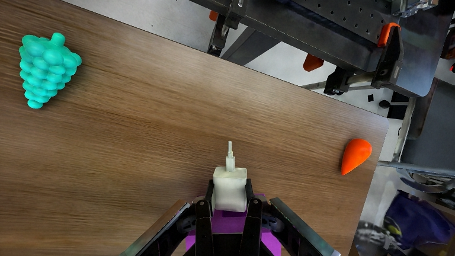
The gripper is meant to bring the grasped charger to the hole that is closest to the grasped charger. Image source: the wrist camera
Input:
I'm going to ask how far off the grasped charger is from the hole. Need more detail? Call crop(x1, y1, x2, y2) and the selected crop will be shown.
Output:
crop(180, 110, 310, 240)
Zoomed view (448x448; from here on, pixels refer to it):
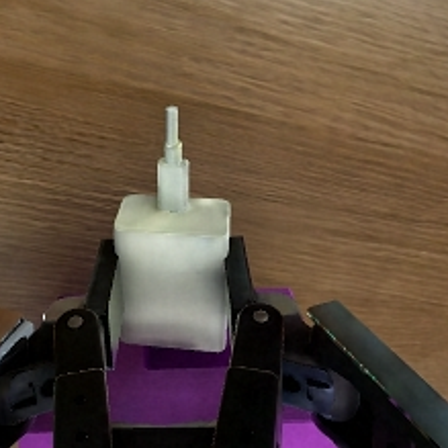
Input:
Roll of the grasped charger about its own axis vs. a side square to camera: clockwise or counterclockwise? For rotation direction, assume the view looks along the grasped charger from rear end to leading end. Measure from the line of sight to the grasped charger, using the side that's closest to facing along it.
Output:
clockwise
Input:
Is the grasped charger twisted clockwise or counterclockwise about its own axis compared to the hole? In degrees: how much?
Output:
clockwise, 10°
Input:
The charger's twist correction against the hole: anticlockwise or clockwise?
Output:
The twist correction is anticlockwise.
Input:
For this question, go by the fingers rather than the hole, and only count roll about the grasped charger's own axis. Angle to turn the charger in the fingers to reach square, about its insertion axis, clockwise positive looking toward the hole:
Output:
-6°
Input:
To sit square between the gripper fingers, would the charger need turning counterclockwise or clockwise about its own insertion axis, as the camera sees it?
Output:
Counterclockwise
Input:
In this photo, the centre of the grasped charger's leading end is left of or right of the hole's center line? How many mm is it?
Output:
left, 6.9 mm
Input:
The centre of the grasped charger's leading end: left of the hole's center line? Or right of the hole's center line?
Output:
left
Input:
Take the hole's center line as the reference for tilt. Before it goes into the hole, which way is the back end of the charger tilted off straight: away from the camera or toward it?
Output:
The back end is tilted 13° toward the camera.
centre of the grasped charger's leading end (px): (175, 344)
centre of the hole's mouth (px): (194, 348)
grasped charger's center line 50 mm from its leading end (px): (173, 230)
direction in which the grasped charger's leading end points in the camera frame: [0.02, 0.93, 0.36]
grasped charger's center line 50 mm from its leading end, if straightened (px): (172, 213)
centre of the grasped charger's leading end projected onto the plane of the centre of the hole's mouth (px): (175, 351)
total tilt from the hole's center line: 13°
